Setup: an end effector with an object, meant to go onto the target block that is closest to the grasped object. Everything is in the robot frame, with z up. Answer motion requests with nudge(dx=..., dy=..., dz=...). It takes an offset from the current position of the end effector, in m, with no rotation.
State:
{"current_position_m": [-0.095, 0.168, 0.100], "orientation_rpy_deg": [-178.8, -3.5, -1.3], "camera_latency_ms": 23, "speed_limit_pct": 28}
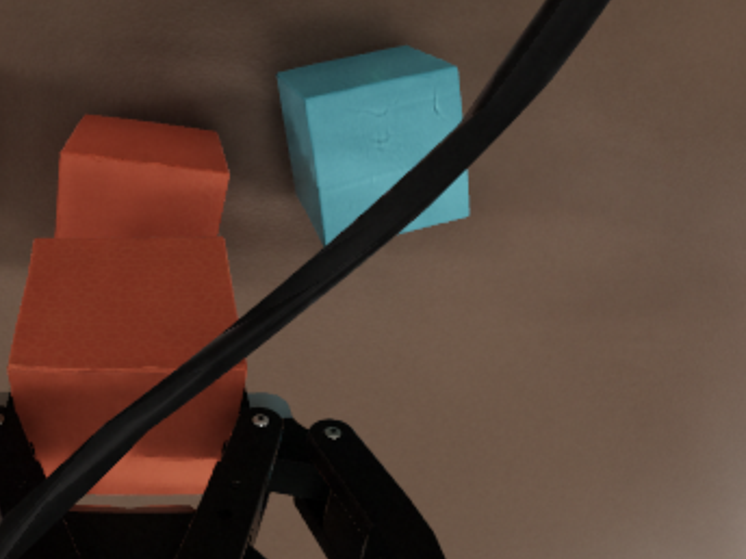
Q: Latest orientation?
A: [-178.8, -3.5, -1.3]
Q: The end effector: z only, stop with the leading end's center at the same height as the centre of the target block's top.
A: nudge(dx=0.000, dy=0.000, dz=-0.022)
